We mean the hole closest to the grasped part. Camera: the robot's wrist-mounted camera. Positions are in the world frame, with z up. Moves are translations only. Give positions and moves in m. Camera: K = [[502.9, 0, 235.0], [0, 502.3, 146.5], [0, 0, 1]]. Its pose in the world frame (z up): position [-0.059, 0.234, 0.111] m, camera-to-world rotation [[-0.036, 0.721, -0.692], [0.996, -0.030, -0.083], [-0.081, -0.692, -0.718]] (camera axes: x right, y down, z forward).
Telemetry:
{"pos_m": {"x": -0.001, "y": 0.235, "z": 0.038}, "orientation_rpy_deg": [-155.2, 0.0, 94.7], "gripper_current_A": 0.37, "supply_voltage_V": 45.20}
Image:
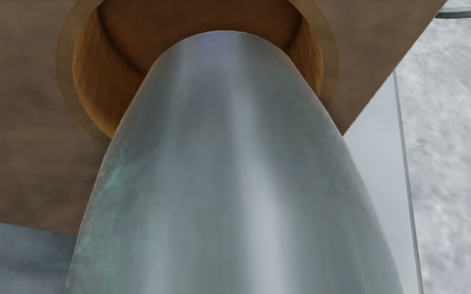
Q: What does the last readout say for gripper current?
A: 0.37 A
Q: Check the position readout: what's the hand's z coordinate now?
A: 0.038 m
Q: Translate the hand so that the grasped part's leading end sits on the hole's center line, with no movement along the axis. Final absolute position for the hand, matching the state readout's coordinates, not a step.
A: {"x": -0.001, "y": 0.231, "z": 0.038}
